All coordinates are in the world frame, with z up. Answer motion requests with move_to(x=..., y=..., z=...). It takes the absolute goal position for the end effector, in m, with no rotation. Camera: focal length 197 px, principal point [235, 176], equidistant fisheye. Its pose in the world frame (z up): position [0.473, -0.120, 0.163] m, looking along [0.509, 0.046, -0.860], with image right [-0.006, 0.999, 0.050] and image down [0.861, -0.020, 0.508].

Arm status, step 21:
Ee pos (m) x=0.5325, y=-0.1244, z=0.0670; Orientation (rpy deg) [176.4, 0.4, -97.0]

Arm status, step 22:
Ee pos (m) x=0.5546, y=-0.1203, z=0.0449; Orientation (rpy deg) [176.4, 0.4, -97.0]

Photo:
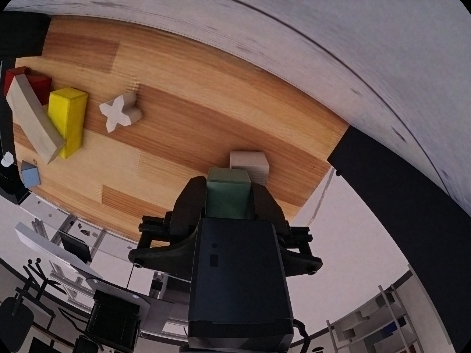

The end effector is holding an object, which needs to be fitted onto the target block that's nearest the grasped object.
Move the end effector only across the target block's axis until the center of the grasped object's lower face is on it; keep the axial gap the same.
move_to(x=0.5532, y=-0.1017, z=0.0449)
